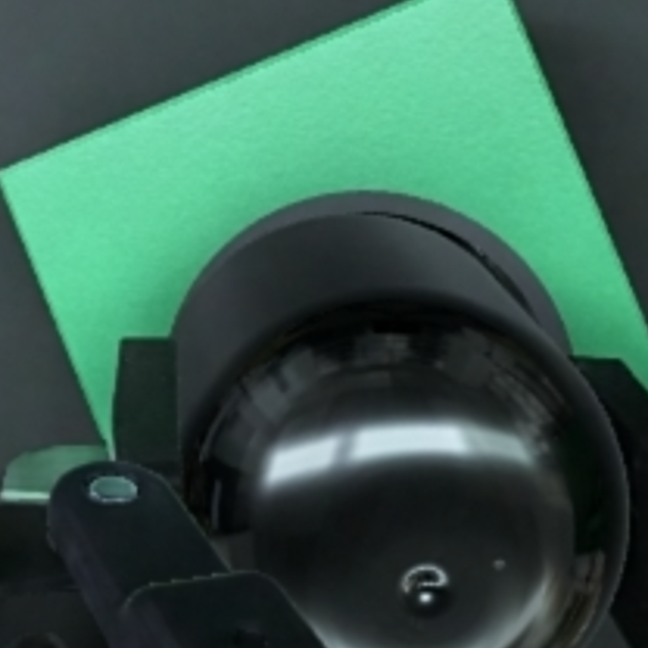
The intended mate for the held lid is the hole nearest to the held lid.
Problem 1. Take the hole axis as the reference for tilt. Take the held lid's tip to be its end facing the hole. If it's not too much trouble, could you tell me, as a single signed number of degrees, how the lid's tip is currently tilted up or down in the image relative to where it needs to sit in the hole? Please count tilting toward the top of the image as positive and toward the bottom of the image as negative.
+9.8°
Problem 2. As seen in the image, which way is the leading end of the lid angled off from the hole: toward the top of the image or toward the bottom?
top
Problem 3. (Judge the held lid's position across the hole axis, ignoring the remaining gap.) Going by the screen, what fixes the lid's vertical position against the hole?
Bring it lower
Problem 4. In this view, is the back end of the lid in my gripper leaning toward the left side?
No
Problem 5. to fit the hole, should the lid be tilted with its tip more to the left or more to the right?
right
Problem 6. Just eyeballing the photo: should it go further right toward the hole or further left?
It should go further right.
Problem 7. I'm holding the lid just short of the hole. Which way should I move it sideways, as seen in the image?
Right.
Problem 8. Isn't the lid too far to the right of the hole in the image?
No
